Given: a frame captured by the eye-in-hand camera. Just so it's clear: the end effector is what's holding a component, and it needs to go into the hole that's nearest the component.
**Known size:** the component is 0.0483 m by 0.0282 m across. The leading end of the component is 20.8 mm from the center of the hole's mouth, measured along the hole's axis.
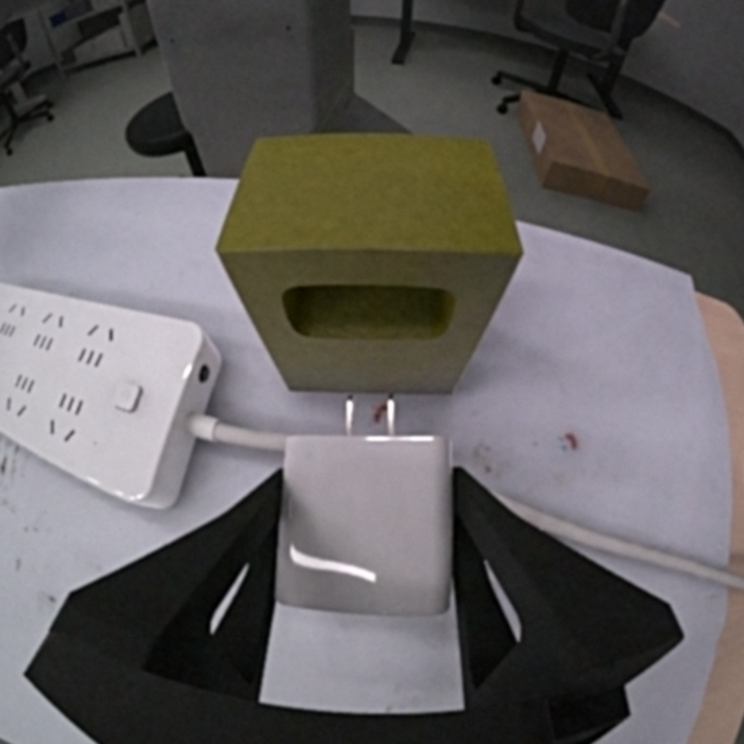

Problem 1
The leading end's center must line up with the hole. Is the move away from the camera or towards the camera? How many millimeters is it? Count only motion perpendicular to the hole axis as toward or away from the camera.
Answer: Towards, 14 mm

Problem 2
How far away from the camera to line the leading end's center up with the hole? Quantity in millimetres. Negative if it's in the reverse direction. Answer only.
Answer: -14

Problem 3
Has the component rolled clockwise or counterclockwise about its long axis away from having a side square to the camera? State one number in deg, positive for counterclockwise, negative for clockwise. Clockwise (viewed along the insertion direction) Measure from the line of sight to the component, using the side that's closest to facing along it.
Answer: 9

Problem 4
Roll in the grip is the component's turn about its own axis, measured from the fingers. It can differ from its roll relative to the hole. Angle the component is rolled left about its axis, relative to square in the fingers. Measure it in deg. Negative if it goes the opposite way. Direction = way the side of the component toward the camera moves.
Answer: 9

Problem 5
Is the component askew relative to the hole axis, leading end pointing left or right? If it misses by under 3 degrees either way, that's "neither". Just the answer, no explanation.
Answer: neither

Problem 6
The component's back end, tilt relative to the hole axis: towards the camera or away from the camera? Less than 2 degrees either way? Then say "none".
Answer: none

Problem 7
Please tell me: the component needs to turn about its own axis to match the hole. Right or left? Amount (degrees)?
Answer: Right, 8 degrees

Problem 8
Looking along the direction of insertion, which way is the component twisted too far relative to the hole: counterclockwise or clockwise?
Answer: counterclockwise

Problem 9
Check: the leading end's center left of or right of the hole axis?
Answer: Right

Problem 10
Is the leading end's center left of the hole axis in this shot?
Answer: No
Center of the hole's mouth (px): [368, 315]
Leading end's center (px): [371, 395]
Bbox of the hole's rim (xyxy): [281, 284, 455, 339]
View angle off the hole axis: 59 degrees
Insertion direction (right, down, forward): [0.03, -0.89, 0.46]
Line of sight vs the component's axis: 71 degrees
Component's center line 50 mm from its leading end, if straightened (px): [367, 558]
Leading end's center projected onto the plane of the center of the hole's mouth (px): [373, 337]
